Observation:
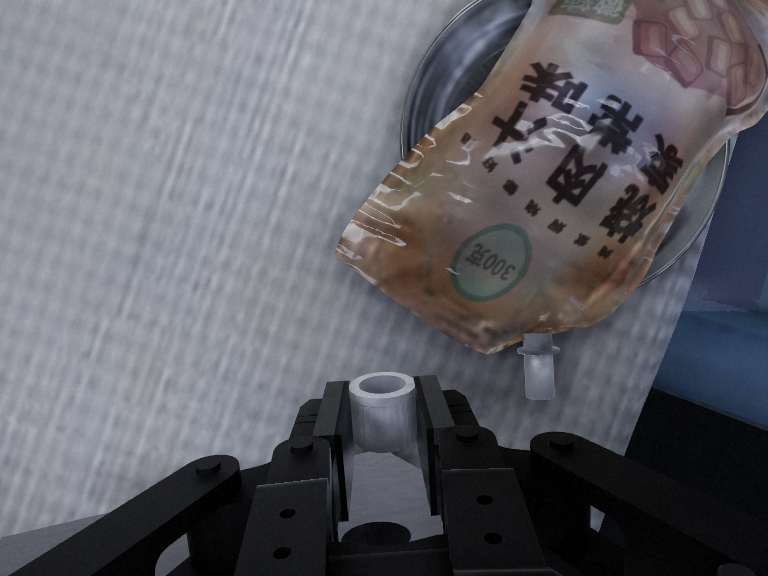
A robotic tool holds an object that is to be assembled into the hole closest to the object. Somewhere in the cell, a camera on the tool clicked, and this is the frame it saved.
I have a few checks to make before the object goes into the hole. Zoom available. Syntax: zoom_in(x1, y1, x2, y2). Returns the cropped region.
zoom_in(300, 326, 550, 576)
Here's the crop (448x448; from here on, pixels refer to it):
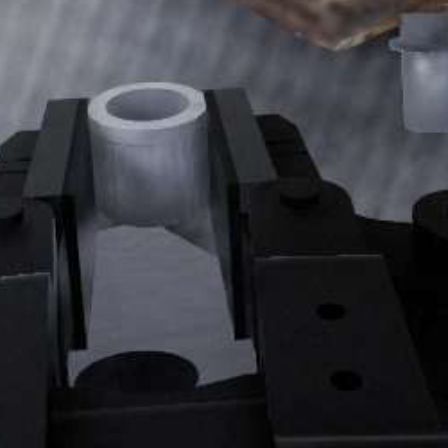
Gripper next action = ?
Swing the object's back end 12° to the far side, pivoting on its leading end. Shift the object 5 mm left and 3 mm to the near side. Then push it straight in.
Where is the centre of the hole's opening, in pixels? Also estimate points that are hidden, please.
(136, 379)
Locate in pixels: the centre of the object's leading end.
(153, 199)
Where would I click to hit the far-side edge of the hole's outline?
(135, 350)
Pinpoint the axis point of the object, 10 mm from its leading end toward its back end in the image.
(149, 142)
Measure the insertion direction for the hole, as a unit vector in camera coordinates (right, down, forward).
[0.07, 1.00, 0.01]
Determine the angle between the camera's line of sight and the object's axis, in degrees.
62
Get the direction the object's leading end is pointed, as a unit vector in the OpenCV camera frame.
[0.05, 0.98, 0.21]
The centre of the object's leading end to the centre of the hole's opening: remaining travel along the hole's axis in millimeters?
27 mm
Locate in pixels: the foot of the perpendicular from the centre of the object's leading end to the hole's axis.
(124, 208)
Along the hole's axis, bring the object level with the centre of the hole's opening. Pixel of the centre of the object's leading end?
(165, 366)
